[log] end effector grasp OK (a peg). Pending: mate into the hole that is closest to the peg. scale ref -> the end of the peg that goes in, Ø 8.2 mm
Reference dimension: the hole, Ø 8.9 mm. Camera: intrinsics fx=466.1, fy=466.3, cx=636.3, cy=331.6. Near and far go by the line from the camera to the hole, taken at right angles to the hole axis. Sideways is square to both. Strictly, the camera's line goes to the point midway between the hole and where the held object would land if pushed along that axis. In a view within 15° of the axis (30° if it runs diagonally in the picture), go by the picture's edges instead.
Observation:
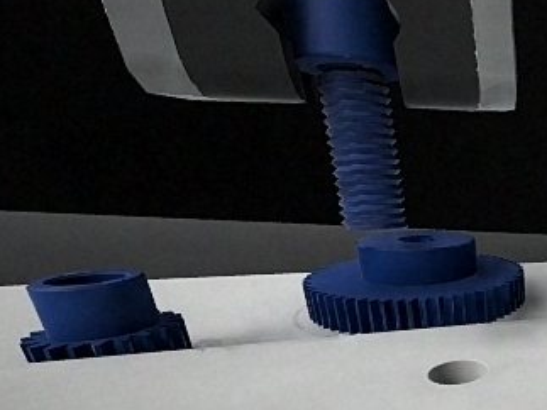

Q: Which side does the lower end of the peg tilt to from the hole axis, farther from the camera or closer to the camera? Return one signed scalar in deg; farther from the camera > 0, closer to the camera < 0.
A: -7
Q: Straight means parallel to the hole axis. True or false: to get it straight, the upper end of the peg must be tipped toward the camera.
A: True
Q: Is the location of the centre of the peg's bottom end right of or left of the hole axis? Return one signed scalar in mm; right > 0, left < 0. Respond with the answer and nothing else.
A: -8.7
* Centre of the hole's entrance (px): (458, 371)
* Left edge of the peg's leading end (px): (342, 229)
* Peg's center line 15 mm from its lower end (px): (358, 115)
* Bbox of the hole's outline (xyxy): [428, 359, 487, 383]
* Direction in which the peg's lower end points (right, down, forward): [0.02, 0.97, 0.25]
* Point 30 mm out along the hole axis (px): (438, 178)
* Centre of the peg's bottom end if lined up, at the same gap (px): (443, 230)
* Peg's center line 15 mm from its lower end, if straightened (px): (358, 113)
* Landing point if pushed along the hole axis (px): (399, 372)
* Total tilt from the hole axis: 7°
